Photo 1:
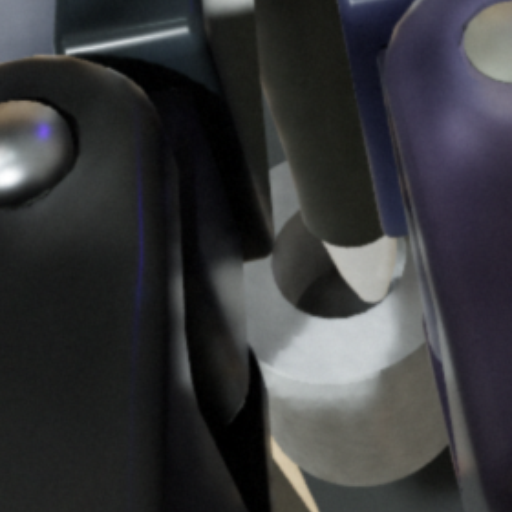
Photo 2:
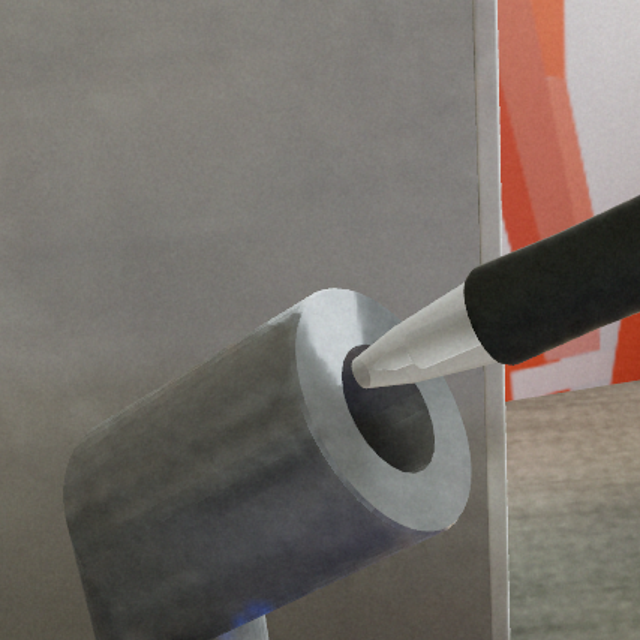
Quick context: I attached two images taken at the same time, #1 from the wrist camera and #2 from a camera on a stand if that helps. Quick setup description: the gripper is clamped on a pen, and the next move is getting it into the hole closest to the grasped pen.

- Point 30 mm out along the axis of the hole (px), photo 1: x=308, y=121
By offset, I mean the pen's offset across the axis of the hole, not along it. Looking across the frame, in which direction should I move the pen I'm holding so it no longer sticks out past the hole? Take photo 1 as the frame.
To the left.
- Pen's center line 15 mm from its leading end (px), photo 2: x=473, y=325
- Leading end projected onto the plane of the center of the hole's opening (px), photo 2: x=348, y=380
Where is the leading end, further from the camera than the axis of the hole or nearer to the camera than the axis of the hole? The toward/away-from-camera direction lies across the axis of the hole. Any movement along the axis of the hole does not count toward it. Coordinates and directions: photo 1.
Nearer
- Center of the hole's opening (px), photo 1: x=338, y=254
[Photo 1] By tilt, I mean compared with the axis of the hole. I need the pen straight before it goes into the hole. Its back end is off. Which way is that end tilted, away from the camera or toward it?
Away from the camera.
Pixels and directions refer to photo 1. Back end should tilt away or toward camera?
toward
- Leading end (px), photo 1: x=373, y=288
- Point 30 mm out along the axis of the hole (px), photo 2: x=601, y=295
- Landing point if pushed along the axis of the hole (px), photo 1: x=374, y=296
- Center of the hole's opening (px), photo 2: x=389, y=408
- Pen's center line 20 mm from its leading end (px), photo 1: x=351, y=191
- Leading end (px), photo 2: x=361, y=373
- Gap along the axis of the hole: 0.2 cm
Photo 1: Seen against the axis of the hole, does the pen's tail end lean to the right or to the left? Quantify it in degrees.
1 deg left
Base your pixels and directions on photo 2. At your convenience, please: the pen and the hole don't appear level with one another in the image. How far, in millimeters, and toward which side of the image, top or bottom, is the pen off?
Toward the top, 5 mm
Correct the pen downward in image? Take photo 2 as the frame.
Yes
